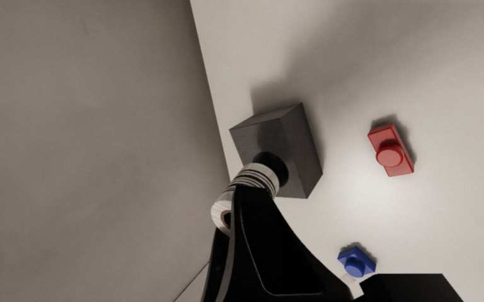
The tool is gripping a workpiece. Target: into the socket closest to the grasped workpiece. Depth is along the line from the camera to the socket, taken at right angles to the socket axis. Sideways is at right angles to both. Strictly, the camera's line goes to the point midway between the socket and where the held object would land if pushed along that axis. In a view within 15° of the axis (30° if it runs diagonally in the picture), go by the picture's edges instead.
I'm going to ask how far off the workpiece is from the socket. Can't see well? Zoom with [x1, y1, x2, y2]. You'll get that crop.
[230, 100, 350, 220]
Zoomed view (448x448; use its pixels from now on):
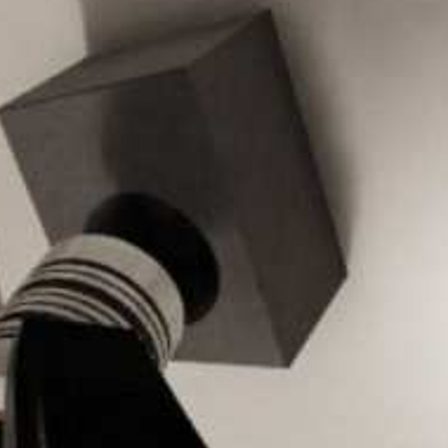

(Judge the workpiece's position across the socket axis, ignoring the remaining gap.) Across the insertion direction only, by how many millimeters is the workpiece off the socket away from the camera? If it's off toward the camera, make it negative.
-9.8 mm

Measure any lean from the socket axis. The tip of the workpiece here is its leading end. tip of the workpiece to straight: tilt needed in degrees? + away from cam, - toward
-8°

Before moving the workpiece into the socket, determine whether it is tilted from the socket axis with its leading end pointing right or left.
Left
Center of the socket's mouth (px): (148, 261)
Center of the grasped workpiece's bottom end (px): (107, 302)
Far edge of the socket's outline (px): (111, 298)
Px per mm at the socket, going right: 4.1

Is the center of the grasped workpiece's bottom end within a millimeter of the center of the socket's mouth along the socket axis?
No
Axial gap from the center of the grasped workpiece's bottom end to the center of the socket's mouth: 27.7 mm
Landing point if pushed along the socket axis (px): (168, 241)
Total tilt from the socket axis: 12°
